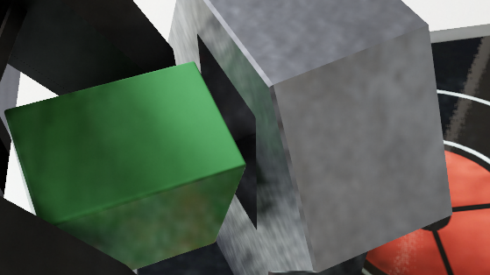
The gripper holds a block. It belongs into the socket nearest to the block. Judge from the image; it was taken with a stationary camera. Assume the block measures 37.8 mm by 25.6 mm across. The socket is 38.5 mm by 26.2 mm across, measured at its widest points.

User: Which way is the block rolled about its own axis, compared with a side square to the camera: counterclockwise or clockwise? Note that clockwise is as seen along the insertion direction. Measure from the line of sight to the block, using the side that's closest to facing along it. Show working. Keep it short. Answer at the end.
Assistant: Across its leading end, its midline runs from [184, 112] to [229, 209]
Square to the camera, that would run from [189, 103] to [222, 214]
So it's rolled about 26° counterclockwise
Answer: counterclockwise
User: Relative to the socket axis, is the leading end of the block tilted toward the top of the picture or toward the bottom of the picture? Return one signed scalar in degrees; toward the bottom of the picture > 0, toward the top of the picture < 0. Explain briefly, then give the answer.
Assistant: Leading end at [206, 159]
30 mm back along its center line: [73, 198]
If it were straight, that would be at [77, 210]
The difference has a component of 11.8 px toward the top of the picture
At about 4.75 px/mm, that's 11.8 / 4.75 = 2.5 mm
Its tail end leans asin(2.5 / 30) = 5° that way, so its leading end points toward the bottom of the picture
Answer: 5
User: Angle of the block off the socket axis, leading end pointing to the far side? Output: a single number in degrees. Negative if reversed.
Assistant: 6
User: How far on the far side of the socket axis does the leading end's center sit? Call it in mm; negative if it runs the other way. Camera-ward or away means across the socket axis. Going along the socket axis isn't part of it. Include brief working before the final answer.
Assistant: Leading end at [206, 159], socket at [228, 137]
Gap along the axis ≈ 5.7 mm
Pushed straight in, it lands at [229, 149]
Its miss has a component of 3.3 px to the far side
Scale that way ≈ 1.13 px/mm
Offset = 3.3 / 1.13 = 2.9 mm
Answer: 2.9
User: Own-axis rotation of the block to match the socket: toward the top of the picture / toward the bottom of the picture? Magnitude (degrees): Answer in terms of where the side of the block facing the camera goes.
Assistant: 12° up
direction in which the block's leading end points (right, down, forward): [0.93, -0.28, 0.23]
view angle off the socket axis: 76°
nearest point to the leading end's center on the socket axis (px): [204, 146]
